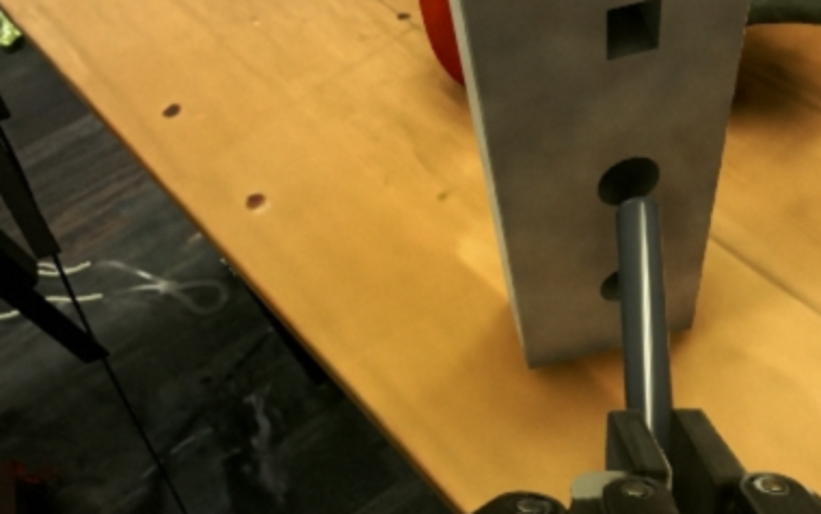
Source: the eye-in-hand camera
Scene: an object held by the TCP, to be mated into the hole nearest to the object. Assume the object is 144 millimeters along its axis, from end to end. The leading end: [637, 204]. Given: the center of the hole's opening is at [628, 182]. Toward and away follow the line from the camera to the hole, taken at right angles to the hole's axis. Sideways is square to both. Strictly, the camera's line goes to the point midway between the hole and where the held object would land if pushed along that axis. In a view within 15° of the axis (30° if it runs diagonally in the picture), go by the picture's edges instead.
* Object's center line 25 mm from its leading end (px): [643, 295]
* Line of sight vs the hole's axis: 48°
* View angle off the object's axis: 60°
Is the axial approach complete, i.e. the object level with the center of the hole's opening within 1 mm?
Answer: No
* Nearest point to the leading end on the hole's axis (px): [641, 213]
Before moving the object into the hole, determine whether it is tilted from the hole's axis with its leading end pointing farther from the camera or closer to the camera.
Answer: Closer
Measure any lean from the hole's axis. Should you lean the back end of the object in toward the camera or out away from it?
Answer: toward
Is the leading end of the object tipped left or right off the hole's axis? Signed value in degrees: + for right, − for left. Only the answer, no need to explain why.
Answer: 16
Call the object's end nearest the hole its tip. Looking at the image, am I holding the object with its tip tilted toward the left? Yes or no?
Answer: No
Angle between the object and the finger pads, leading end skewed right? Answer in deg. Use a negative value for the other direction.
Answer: 0
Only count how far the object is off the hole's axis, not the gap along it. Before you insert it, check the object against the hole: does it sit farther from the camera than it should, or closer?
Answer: Closer
